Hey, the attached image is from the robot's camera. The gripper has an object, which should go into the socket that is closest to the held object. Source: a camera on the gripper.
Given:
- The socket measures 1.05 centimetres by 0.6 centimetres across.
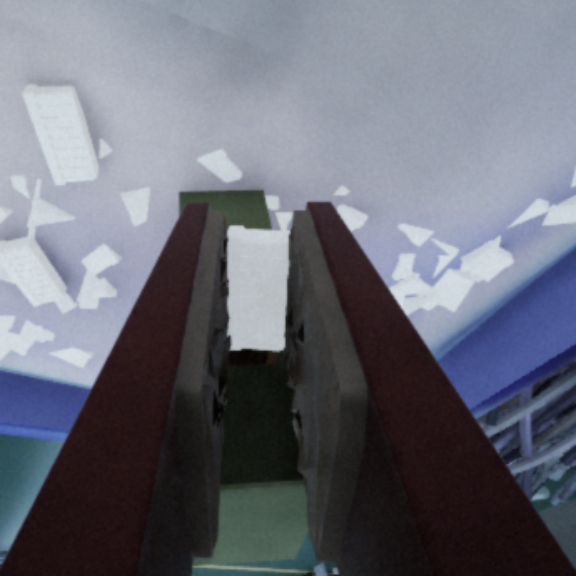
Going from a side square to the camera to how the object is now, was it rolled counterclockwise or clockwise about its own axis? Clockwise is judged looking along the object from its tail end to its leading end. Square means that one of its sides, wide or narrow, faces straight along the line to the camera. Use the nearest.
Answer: Clockwise
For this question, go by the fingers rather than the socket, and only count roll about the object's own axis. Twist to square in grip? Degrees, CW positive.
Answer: -7°
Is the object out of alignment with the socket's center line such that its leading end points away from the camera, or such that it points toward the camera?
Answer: Toward
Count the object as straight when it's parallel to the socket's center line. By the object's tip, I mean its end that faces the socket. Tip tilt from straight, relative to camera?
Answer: 15° toward the camera.
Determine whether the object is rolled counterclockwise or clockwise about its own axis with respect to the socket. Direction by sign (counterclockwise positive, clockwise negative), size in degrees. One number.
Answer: -13
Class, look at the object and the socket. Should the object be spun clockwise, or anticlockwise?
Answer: anticlockwise
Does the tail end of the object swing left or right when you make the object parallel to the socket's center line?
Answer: Right
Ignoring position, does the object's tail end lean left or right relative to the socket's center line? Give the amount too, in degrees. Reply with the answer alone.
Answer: 4° left
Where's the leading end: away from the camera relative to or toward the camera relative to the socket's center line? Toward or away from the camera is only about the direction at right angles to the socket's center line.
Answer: Away
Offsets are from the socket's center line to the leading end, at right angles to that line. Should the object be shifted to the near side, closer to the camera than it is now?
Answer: Yes
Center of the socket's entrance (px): [242, 351]
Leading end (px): [256, 344]
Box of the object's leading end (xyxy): [227, 333, 285, 355]
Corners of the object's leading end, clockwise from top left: [231, 333], [285, 337], [284, 355], [227, 350]
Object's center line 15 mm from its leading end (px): [258, 265]
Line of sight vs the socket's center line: 38°
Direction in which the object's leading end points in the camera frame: [0.02, 0.85, 0.52]
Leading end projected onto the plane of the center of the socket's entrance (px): [256, 348]
